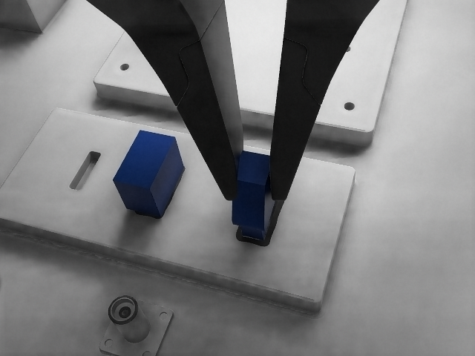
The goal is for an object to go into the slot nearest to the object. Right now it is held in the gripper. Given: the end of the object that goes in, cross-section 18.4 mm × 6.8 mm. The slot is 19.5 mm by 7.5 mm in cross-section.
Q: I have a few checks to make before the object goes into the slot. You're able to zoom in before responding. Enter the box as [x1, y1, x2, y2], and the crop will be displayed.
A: [180, 140, 340, 300]
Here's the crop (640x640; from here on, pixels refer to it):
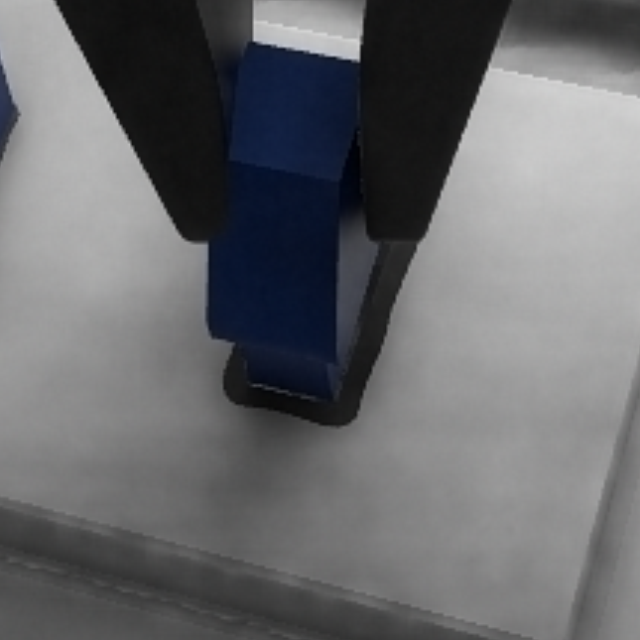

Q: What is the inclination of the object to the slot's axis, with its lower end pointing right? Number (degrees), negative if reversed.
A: 1.1

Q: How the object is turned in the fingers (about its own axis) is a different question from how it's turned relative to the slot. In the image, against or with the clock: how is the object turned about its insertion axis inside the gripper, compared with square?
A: with the clock

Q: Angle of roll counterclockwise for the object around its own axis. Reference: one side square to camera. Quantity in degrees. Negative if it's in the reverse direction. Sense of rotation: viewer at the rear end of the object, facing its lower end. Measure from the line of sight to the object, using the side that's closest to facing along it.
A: -23.8

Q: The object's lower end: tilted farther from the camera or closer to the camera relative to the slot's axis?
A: farther

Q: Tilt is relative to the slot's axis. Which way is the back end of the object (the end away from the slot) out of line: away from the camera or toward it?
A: Toward it
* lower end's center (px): [322, 288]
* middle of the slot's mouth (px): [326, 291]
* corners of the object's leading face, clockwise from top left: [312, 182], [393, 198], [333, 401], [248, 382]
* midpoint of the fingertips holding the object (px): [322, 208]
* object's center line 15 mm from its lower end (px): [306, 193]
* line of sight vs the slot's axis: 32.3 deg
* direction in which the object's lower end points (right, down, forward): [0.11, 0.52, 0.85]
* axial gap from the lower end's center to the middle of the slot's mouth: 0.0008 m
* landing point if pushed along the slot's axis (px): [323, 294]
